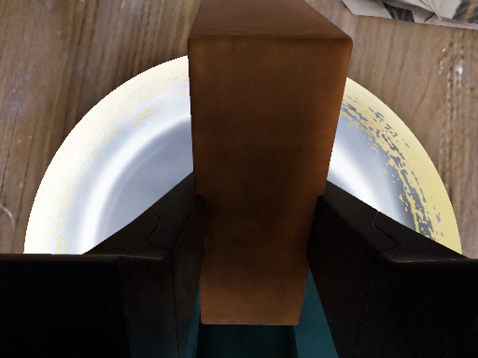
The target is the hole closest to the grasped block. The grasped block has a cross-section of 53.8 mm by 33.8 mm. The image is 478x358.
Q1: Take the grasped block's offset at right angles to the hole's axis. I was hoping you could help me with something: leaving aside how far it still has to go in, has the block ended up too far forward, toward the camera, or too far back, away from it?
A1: back
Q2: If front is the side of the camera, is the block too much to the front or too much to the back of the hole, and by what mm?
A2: Too much to the back, 5.3 mm.
